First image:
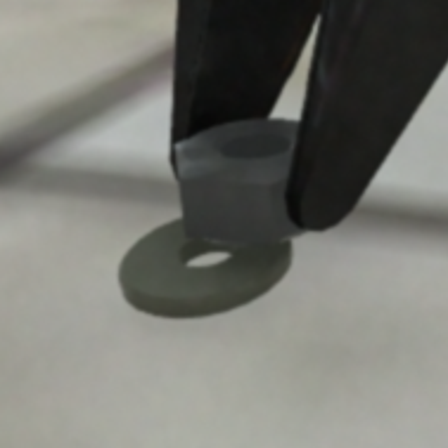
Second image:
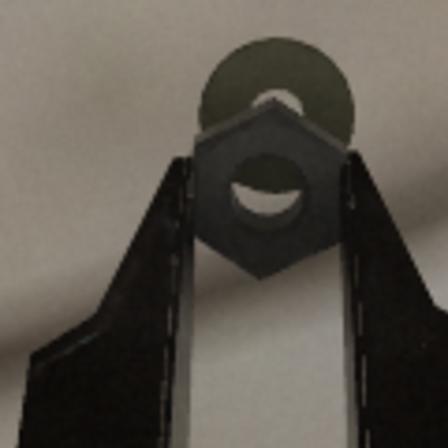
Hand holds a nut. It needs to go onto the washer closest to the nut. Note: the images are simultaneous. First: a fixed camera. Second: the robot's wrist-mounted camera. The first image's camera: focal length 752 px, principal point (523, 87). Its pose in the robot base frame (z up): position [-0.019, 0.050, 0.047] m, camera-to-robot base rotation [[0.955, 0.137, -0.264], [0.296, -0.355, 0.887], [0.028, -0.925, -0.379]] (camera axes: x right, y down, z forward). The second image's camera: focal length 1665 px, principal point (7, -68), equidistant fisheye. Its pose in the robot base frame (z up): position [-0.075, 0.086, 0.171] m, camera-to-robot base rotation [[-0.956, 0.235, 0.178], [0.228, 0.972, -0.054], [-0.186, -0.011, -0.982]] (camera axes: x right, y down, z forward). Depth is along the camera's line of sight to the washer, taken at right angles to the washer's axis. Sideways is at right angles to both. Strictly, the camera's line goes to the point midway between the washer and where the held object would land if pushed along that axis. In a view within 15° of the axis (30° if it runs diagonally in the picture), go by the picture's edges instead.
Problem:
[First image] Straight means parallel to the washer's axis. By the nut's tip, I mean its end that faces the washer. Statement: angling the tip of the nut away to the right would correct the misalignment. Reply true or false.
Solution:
true
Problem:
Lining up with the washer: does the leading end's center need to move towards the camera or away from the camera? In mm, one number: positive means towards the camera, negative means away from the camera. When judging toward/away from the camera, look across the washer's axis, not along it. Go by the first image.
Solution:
3
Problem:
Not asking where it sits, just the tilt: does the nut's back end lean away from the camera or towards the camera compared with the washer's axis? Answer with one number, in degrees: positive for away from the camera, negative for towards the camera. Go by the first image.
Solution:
4
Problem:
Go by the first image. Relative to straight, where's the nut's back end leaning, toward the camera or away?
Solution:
It's leaning away from the camera.
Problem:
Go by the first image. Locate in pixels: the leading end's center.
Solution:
(261, 212)
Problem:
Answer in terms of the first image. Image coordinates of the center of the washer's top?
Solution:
(207, 249)
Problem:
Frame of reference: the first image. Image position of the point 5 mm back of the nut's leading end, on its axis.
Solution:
(258, 169)
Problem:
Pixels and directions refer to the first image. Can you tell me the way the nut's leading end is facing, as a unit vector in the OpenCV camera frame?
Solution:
[-0.04, 0.95, 0.31]
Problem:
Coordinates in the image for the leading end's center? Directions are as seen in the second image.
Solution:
(267, 179)
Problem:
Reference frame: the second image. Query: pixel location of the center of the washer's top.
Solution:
(276, 116)
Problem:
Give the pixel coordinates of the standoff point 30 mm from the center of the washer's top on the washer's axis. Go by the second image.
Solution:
(267, 151)
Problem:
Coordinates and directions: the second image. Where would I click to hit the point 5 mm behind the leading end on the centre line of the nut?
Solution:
(267, 190)
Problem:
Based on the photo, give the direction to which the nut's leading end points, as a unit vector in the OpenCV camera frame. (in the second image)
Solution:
[0.16, -0.06, 0.99]
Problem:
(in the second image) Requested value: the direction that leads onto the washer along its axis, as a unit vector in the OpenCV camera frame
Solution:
[0.19, 0.01, 0.98]
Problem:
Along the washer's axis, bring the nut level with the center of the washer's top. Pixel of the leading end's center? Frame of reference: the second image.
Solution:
(267, 178)
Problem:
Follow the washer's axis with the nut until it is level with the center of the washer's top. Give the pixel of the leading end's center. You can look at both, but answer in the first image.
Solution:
(263, 223)
